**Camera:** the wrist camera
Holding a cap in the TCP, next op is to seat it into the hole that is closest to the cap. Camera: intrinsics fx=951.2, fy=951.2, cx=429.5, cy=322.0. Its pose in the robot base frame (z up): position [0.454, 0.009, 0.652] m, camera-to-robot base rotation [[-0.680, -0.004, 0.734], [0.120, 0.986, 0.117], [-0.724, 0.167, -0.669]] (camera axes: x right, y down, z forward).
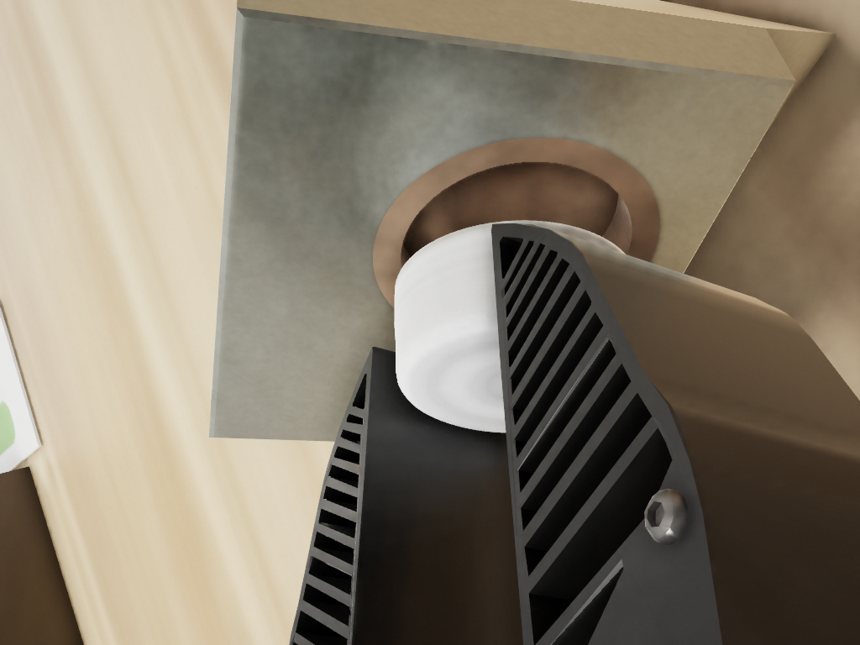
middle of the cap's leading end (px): (515, 292)
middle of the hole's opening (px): (516, 252)
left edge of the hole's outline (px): (403, 277)
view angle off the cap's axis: 57.1 degrees
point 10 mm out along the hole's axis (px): (528, 306)
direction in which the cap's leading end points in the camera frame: [0.01, -0.86, 0.52]
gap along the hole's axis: 9.2 mm
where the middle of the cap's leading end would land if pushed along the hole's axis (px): (504, 242)

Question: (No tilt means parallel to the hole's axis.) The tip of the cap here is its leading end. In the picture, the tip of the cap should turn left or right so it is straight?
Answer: left

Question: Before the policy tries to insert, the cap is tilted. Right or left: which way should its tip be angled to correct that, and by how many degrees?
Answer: Left, 8.1 degrees

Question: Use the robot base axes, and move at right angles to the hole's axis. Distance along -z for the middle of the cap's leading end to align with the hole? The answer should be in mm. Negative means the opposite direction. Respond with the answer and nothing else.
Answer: +2.2

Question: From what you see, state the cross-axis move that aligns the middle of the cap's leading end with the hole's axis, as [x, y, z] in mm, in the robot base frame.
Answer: [0.0, 1.6, -2.2]

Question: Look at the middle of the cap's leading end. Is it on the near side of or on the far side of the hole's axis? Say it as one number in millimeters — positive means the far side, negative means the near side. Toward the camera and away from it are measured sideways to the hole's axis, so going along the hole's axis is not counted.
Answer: -2.4

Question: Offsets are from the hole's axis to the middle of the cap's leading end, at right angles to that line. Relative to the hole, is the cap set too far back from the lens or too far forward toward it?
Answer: Too far forward toward the lens, 2.4 mm.

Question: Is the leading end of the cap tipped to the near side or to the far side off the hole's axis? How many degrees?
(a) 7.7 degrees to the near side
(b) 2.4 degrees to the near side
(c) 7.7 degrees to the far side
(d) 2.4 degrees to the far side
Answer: a

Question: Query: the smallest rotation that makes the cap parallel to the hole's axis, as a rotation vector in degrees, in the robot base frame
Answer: [2, -5, 10]
